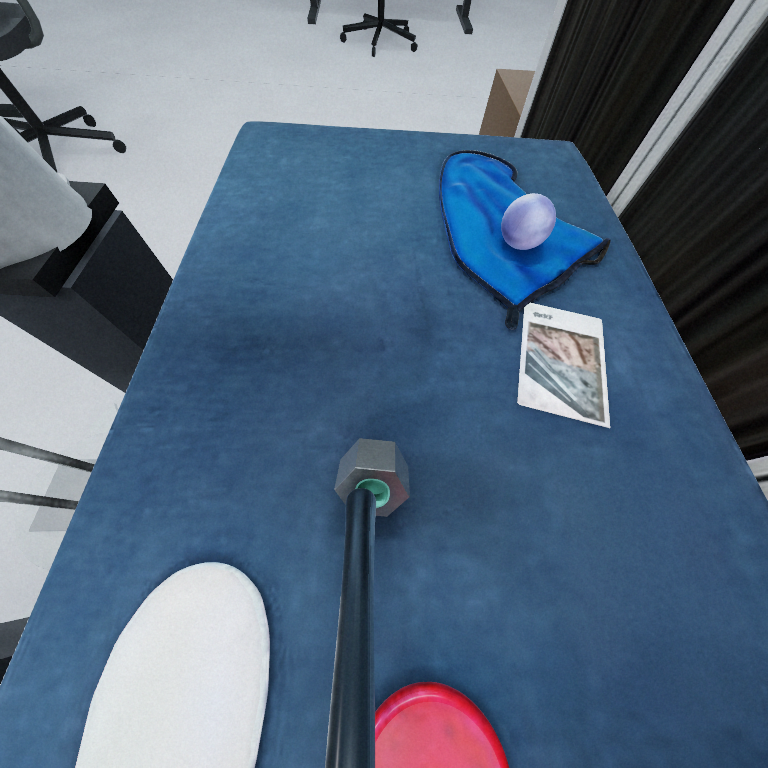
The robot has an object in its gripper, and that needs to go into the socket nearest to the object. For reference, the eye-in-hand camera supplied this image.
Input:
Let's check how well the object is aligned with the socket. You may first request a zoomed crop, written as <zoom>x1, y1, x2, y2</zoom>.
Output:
<zoom>260, 440, 460, 640</zoom>
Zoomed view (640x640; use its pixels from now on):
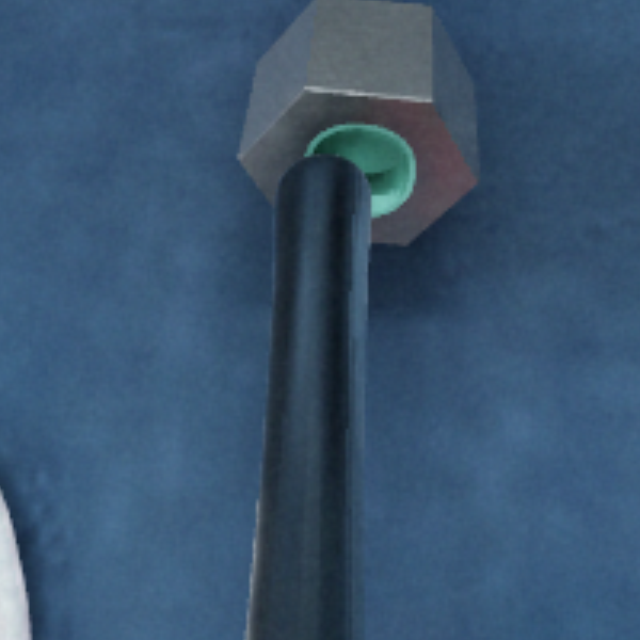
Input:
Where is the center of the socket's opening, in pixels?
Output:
(359, 172)
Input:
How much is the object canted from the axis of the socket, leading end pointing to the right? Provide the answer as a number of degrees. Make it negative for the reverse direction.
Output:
-3.0
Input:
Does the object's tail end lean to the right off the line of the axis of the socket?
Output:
Yes
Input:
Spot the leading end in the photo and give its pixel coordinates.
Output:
(323, 188)
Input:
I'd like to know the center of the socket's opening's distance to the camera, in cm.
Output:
22.8 cm
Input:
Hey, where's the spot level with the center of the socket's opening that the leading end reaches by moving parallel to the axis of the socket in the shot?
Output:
(326, 163)
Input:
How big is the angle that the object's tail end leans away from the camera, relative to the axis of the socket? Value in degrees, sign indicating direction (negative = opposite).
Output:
-1.5
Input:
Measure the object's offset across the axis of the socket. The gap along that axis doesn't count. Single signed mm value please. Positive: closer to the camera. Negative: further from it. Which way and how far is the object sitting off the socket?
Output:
2
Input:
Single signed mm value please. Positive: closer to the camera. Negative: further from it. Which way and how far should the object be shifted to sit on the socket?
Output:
-2
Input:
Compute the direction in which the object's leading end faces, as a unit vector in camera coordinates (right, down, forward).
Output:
[-0.03, -0.47, 0.88]
